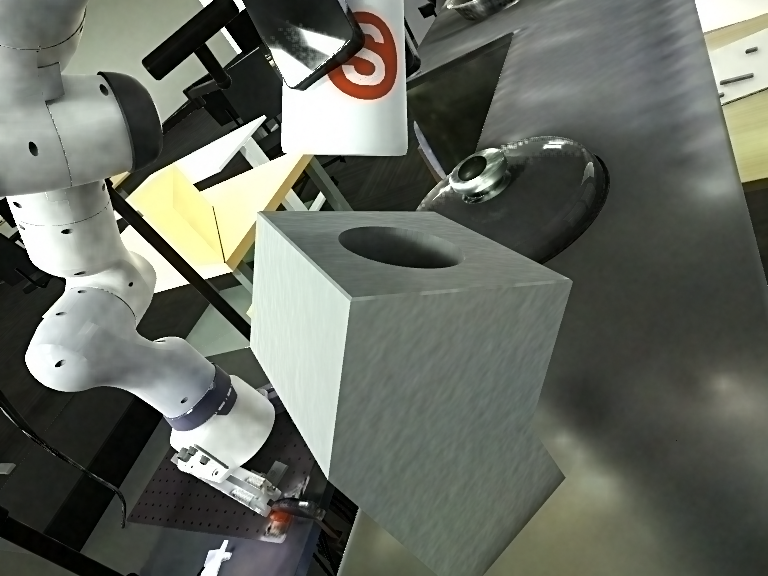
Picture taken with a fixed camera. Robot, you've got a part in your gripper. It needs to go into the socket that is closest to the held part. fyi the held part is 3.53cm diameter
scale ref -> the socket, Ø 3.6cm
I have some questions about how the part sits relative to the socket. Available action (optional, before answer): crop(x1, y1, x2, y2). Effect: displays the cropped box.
crop(110, 0, 580, 470)
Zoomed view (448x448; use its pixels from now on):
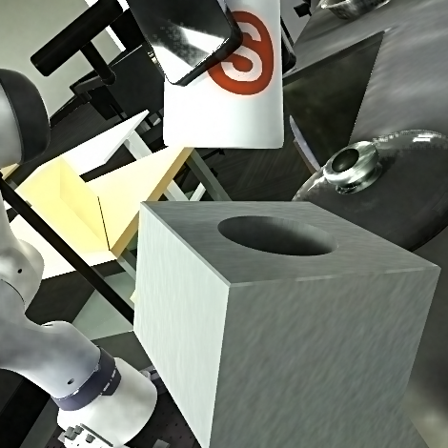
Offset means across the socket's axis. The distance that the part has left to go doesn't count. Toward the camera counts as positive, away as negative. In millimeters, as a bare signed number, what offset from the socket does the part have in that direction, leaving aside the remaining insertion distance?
-9.7
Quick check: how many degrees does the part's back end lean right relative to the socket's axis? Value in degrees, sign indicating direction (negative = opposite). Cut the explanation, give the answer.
-7
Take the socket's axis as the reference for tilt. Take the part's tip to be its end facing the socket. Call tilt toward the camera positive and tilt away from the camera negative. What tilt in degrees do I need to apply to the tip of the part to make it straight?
-8°
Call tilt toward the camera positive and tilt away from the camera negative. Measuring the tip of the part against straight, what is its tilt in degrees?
+8°
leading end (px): [224, 147]
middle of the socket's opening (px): [278, 233]
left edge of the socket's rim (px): [217, 225]
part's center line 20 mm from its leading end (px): [224, 75]
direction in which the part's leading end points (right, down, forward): [-0.02, 0.97, 0.23]
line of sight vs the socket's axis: 73°
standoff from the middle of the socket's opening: 21.2 mm
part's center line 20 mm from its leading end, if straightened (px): [232, 75]
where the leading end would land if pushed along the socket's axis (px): [216, 216]
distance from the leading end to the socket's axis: 21.6 mm
